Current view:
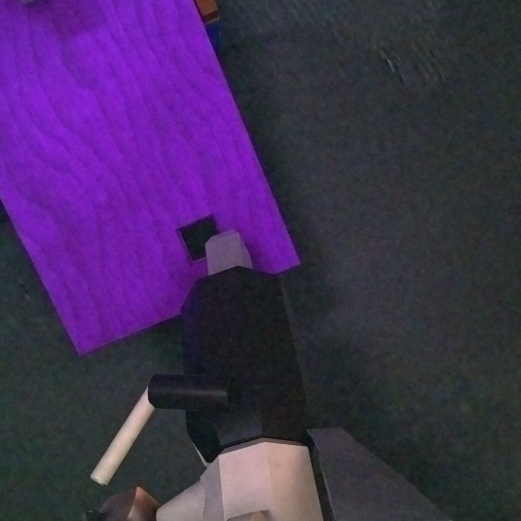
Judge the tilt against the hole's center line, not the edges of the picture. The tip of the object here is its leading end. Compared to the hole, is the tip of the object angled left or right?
Left.
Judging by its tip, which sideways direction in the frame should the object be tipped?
Right
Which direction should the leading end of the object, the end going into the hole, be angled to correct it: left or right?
right
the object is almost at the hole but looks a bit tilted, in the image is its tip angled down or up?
its tip is angled up.
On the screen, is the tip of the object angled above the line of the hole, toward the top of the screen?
Yes
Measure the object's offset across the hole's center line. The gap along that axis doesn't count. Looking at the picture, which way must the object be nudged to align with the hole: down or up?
Down
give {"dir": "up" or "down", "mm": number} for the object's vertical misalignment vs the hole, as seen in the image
{"dir": "up", "mm": 0.8}
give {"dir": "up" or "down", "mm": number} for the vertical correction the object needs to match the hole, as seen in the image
{"dir": "down", "mm": 0.8}
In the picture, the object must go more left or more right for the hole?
More left
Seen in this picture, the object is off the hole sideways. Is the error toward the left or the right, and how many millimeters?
Toward the right, 7.4 mm
